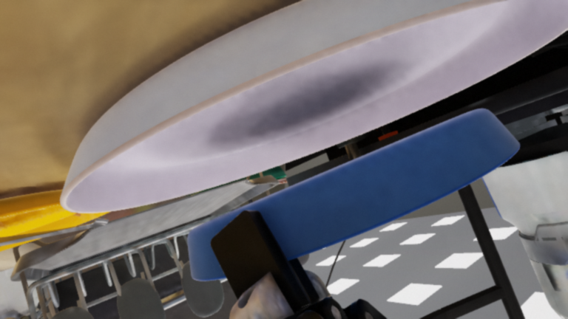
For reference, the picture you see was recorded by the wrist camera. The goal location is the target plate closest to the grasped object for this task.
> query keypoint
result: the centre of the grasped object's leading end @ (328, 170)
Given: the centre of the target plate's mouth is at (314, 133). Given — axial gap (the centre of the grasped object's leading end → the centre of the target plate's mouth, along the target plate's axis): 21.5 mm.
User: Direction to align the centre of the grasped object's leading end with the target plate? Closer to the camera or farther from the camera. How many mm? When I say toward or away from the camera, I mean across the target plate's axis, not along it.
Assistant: Unclear from this view: probably between 25.0 mm closer and 6.0 mm closer. I'd look again from closer, or from another side.
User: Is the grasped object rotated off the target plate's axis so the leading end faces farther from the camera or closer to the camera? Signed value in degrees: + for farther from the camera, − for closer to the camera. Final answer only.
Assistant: -1
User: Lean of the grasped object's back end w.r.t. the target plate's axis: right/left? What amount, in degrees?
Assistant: Right, 3 degrees
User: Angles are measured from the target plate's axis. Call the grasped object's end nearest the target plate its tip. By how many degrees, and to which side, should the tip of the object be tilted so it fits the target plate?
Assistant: 3° to the right
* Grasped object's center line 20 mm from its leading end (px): (342, 201)
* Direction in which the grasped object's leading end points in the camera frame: [-0.39, -0.92, 0.07]
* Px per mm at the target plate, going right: 1.8
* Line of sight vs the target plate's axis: 83 degrees
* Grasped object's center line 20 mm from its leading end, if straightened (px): (340, 202)
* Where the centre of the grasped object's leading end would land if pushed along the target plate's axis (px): (315, 136)
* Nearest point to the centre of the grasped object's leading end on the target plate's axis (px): (328, 170)
